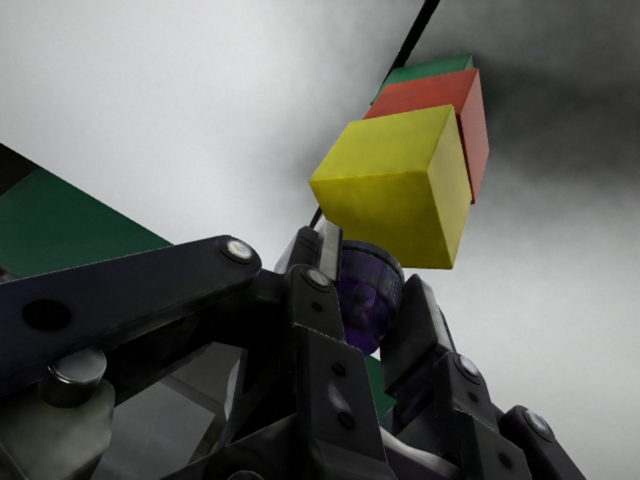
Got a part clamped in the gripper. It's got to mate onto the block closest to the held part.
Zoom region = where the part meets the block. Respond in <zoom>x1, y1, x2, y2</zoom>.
<zoom>230, 10, 530, 310</zoom>
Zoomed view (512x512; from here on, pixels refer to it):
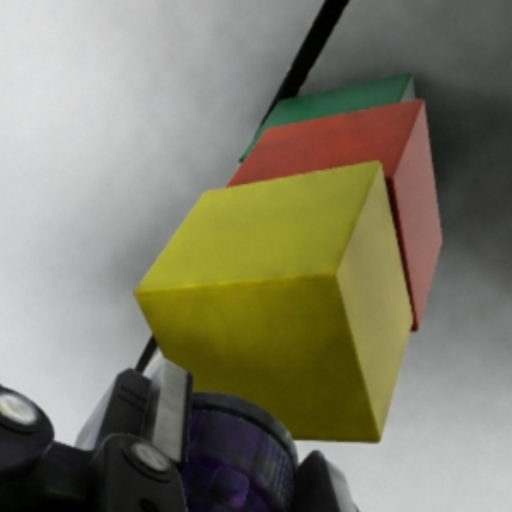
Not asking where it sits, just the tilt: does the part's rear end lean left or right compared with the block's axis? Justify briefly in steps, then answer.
Leading end at (219, 449)
10 mm back along its center line: (208, 486)
If it were straight, that would be at (202, 487)
The difference has a component of 5.8 px right
At about 5.16 px/mm, that's 5.8 / 5.16 = 1.1 mm
Its rear end leans asin(1.1 / 10) = 6° that way, so its leading end points left
=> Right
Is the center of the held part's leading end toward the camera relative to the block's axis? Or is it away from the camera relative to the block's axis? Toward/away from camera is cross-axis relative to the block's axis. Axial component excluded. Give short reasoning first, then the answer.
Leading end at (219, 449), block at (256, 369)
Gap along the axis ≈ 30.7 mm
Pushed straight on, it lands at (264, 352)
Its miss has a component of 18.4 px toward the camera
Scale that way ≈ 2.98 px/mm
Offset = 18.4 / 2.98 = 6.2 mm
=> Toward
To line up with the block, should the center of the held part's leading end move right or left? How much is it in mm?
0.0 mm
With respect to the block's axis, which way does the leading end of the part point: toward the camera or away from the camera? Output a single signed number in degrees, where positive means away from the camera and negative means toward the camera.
7
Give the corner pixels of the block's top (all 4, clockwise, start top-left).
(130, 293), (334, 272), (381, 445), (200, 438)
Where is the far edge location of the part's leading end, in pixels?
(199, 494)
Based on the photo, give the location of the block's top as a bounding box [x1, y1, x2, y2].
[130, 272, 381, 445]
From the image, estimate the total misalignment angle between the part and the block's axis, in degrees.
9°
